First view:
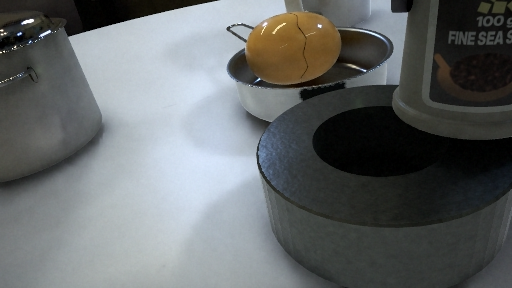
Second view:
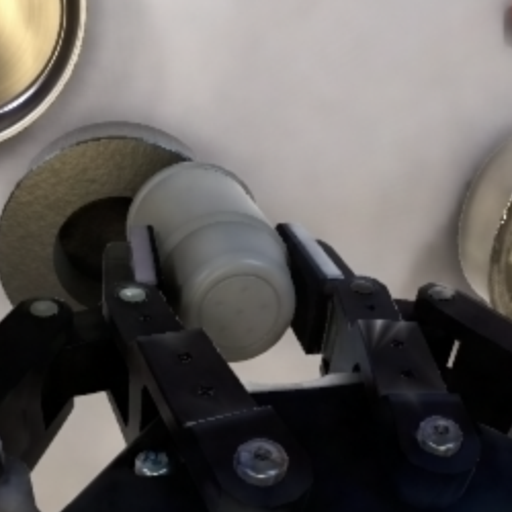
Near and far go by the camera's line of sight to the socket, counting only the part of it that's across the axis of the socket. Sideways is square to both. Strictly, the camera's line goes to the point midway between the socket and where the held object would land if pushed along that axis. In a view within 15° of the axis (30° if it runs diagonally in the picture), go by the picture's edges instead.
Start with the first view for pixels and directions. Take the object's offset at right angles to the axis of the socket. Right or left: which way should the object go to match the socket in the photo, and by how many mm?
Left, 27 mm
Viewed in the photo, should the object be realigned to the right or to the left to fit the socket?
Left
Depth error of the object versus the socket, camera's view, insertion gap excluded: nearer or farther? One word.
farther
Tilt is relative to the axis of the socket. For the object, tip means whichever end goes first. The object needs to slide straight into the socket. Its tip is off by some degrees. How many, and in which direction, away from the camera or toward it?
4 degrees, toward the camera.
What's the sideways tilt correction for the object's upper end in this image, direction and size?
Left, 2°
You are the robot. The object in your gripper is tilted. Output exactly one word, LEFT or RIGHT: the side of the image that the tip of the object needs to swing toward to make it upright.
RIGHT
